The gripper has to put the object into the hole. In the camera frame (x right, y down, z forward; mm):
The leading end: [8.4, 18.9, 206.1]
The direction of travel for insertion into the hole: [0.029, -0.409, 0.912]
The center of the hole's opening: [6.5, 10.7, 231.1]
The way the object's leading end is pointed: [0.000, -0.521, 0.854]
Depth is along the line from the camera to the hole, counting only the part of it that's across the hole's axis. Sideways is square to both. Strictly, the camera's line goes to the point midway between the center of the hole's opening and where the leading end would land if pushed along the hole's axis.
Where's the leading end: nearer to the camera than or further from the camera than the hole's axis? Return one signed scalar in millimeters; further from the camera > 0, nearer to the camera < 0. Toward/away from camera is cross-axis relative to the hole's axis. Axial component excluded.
-2.7

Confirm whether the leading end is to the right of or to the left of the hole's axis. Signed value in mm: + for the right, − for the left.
2.7

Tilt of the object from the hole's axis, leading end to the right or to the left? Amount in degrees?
Left, 2 degrees

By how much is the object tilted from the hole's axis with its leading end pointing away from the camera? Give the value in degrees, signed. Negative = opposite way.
-7
